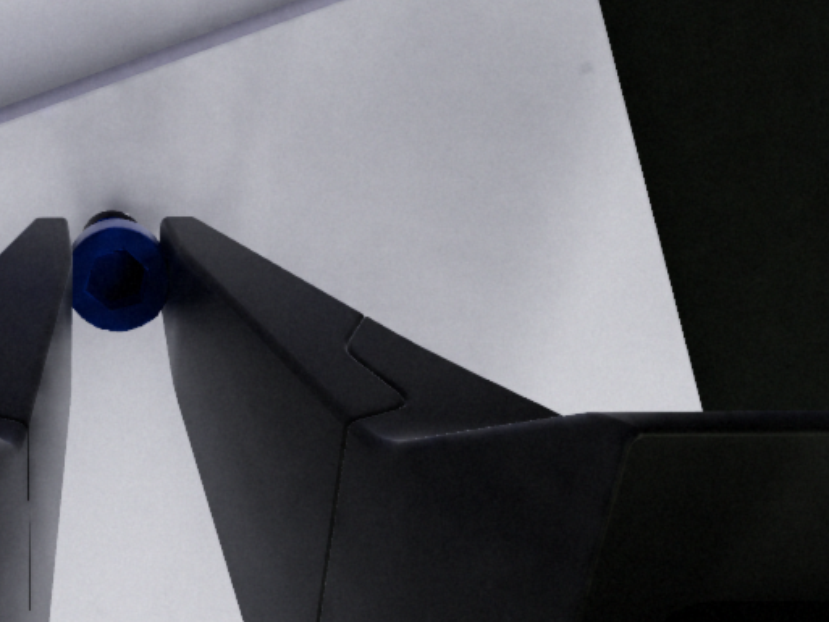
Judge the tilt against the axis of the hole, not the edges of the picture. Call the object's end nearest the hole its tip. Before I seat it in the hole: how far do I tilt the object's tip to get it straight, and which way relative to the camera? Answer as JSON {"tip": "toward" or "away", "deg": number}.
{"tip": "toward", "deg": 11.9}
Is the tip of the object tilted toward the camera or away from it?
away
